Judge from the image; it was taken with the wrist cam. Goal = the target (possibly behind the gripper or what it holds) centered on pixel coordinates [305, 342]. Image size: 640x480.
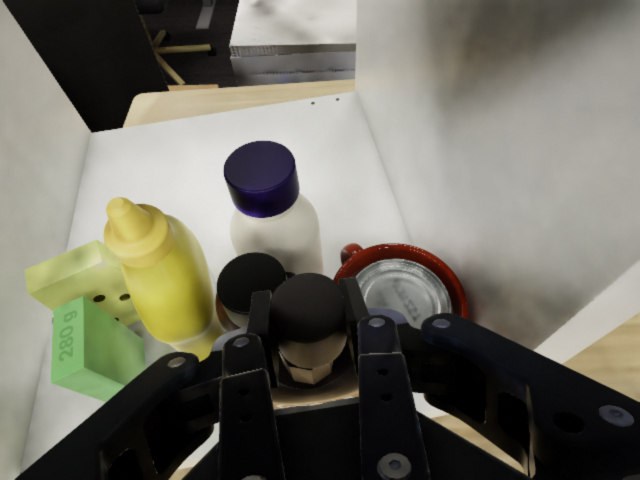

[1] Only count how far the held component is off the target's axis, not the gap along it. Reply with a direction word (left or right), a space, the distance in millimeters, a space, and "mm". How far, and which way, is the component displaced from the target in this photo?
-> right 3.4 mm

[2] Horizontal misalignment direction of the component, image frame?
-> right

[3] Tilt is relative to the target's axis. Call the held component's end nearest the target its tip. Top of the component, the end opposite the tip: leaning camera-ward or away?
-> Away
